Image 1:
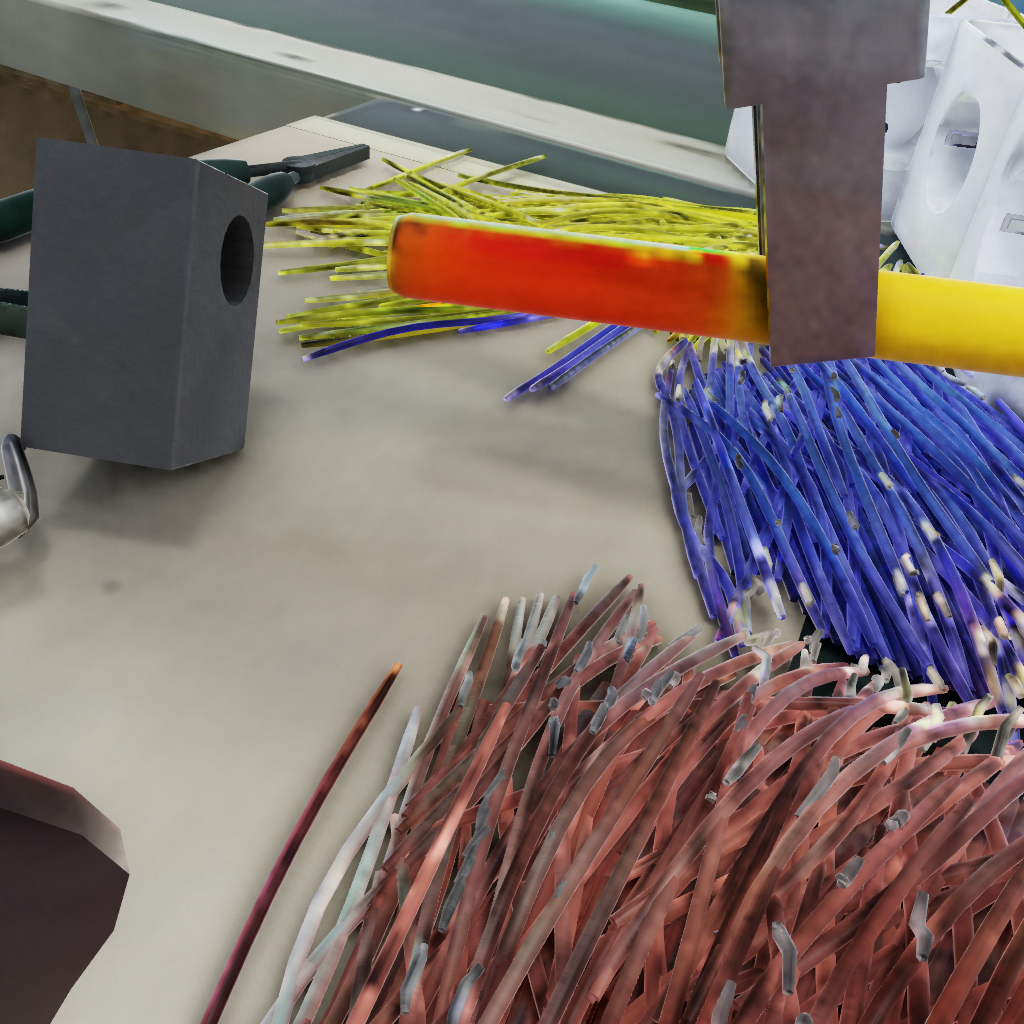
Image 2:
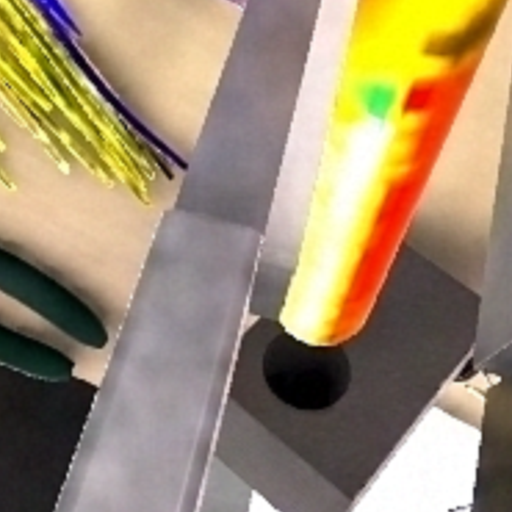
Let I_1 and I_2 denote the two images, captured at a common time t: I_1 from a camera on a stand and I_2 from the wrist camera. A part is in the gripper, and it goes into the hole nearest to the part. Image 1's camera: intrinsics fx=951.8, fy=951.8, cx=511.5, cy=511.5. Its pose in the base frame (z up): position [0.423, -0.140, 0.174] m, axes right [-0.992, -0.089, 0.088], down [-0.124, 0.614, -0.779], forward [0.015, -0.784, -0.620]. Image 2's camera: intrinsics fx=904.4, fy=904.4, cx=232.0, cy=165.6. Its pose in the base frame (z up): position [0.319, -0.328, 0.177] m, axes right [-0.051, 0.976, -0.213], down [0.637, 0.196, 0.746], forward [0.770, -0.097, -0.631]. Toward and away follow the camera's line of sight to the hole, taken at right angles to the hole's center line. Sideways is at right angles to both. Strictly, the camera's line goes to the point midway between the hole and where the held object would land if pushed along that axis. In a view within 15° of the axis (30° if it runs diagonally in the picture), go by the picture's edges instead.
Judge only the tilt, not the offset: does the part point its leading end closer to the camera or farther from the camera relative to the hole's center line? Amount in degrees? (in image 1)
0°
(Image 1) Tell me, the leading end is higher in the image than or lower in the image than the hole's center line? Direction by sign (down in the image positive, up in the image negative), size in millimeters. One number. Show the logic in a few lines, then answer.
Leading end at (395, 254), hole at (237, 261)
Gap along the axis ≈ 33.0 mm
Pushed straight in, it lands at (240, 231)
Its miss has a component of 29.6 px up in the image
Scale that way ≈ 4.93 px/mm
Offset = 29.6 / 4.93 = 6.0 mm
Answer: -6.0
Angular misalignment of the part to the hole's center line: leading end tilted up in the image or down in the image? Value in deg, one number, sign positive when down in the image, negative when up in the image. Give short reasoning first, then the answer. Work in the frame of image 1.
Leading end at (395, 254)
50 mm back along its center line: (637, 284)
If it were straight, that would be at (636, 288)
The difference has a component of 4.2 px up in the image
At about 5.08 px/mm, that's 4.2 / 5.08 = 0.8 mm
Its rear end leans asin(0.8 / 50) = 1° that way, so its leading end points down in the image
Answer: +1
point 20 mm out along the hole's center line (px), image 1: (331, 274)
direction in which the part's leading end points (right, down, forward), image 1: [-0.99, -0.14, 0.07]
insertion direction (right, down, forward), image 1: [-0.99, -0.16, 0.06]
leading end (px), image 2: (317, 306)
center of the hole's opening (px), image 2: (306, 368)
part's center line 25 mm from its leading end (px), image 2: (345, 226)
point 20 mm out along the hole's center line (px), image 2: (323, 320)
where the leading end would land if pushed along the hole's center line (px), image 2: (289, 388)
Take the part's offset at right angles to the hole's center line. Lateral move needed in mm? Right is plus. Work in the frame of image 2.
1.9 mm
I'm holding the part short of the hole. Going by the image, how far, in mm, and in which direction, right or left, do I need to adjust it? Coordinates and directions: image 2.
1.9 mm, right
